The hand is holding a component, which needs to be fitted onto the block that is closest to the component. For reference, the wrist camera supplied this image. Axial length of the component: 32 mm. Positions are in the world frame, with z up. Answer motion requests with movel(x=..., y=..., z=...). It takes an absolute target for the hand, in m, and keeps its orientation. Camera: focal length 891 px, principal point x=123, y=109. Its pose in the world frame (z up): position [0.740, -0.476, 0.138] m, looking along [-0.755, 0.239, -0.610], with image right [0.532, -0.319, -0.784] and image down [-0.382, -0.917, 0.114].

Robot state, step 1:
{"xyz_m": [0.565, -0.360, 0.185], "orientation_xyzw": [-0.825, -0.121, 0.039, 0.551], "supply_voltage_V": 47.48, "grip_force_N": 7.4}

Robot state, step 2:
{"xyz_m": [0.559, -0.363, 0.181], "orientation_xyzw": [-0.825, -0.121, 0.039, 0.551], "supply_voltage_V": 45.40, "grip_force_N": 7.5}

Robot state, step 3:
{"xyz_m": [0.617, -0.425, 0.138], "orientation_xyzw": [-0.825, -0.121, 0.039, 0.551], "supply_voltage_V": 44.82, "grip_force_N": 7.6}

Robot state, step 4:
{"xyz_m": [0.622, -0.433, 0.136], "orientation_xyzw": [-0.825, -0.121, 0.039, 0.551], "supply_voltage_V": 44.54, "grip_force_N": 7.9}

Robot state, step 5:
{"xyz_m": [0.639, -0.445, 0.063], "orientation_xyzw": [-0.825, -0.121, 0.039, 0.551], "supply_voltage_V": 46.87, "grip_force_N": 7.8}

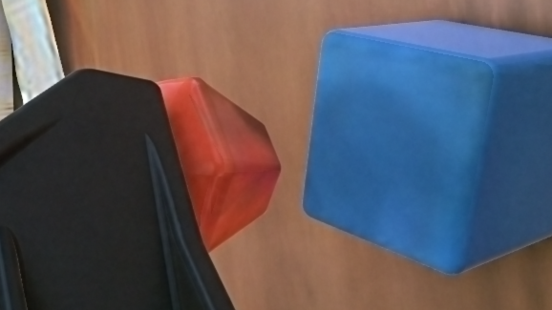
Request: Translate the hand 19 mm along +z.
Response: movel(x=0.639, y=-0.445, z=0.082)
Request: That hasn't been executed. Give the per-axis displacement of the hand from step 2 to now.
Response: [0.080, -0.082, -0.118]
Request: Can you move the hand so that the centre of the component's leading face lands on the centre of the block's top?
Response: movel(x=0.657, y=-0.450, z=0.054)
